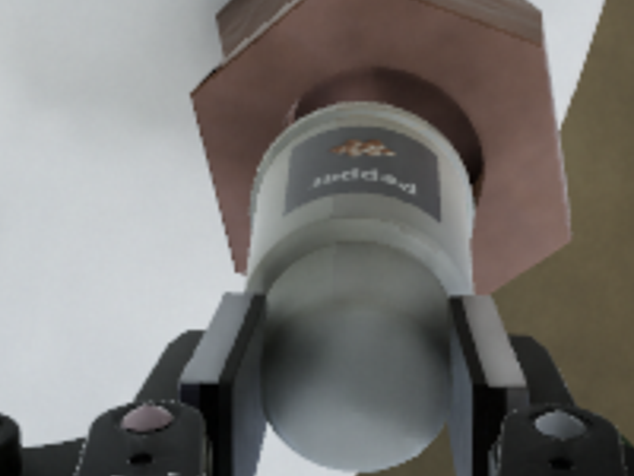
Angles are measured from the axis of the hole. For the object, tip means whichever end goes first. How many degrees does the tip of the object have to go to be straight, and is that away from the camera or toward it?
6.1°, toward the camera
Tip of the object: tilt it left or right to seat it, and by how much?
Right by 6.6°
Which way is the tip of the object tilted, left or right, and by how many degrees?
Left, 6.6 degrees
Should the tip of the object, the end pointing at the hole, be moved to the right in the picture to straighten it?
Yes
